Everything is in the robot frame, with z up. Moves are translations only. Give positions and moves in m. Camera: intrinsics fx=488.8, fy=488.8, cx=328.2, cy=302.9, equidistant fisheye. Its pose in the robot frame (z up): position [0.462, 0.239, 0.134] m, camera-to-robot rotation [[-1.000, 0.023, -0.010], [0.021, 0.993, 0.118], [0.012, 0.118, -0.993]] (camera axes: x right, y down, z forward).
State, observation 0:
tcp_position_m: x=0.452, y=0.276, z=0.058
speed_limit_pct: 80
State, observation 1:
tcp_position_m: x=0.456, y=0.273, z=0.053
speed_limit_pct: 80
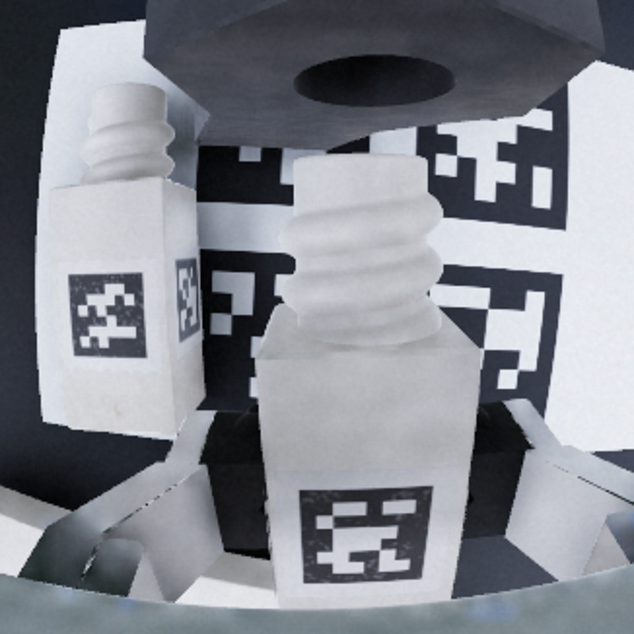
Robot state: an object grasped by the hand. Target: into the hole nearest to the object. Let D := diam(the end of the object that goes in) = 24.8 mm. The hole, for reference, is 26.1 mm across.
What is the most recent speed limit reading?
80%
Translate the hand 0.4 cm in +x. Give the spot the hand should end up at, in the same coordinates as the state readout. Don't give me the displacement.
x=0.460, y=0.273, z=0.053
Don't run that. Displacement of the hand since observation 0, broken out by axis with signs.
x=0.004, y=-0.003, z=-0.005
